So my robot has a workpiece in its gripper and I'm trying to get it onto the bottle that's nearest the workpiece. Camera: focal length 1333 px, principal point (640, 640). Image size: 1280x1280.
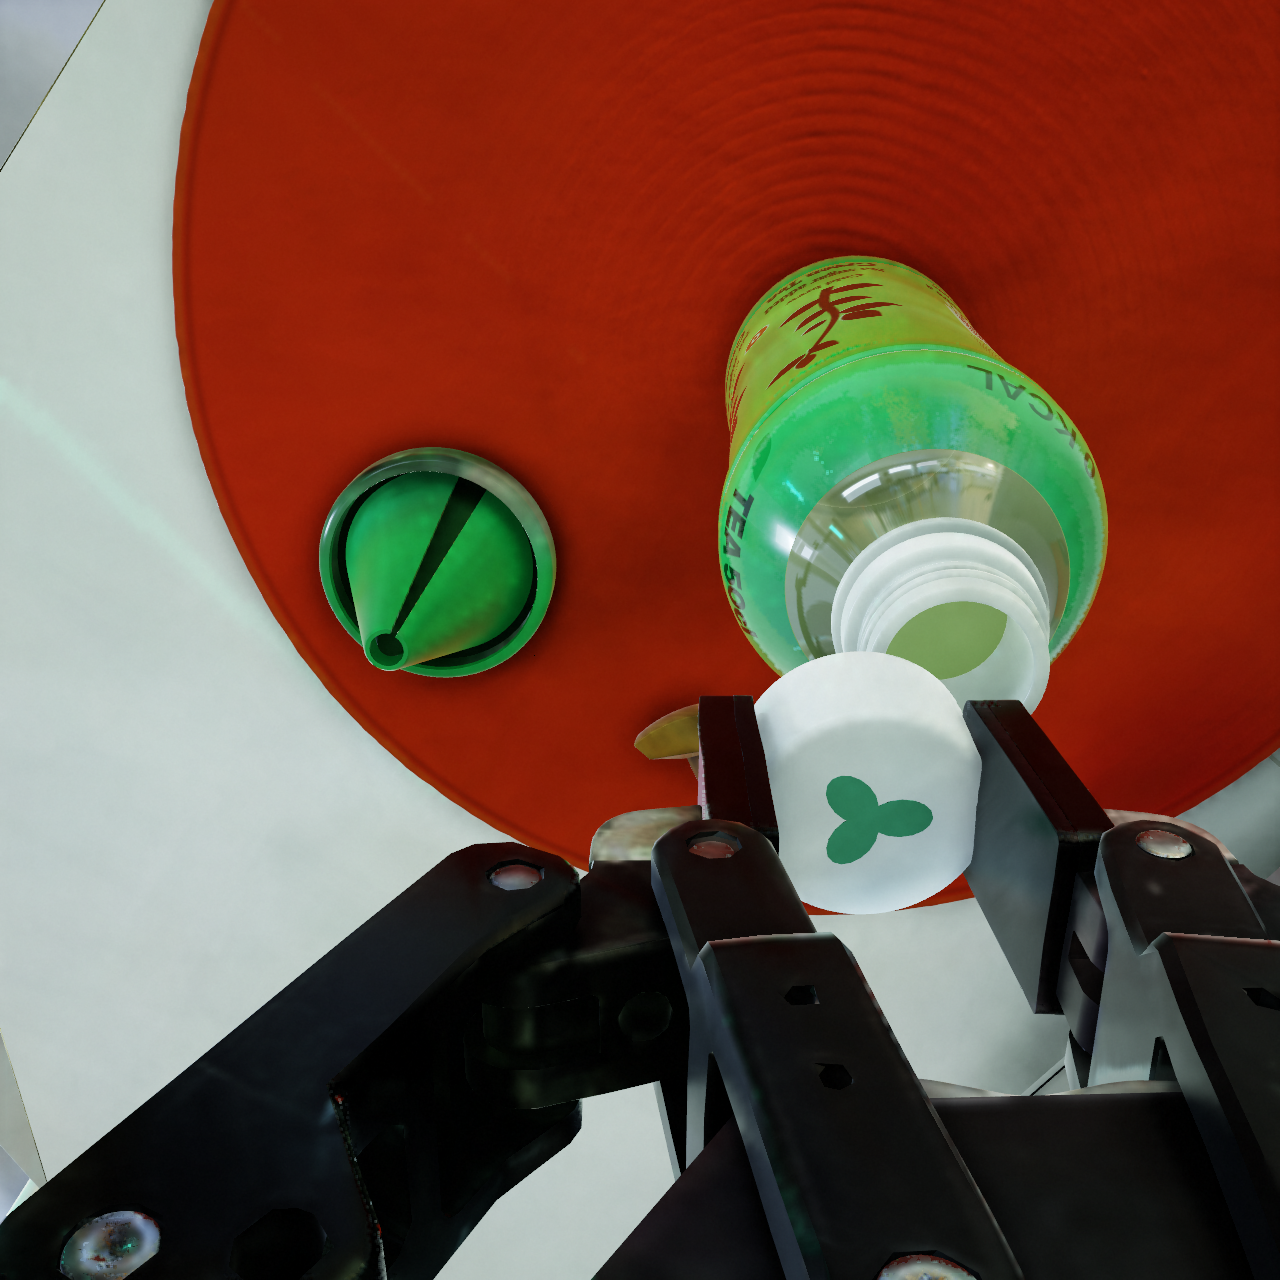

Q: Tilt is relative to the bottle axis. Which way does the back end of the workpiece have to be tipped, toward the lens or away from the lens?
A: Toward the lens

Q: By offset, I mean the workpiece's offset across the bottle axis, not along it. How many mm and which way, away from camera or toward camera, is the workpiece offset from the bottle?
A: 1 mm away from the camera.

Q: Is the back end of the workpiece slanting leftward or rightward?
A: It slants rightward.

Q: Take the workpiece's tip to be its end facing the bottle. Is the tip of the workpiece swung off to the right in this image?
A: No.
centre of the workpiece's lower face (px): (851, 750)
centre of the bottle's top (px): (958, 672)
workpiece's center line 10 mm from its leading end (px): (862, 791)
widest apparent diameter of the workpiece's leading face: 231 px
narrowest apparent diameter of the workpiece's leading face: 195 px
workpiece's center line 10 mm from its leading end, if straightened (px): (857, 787)
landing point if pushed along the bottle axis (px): (843, 707)
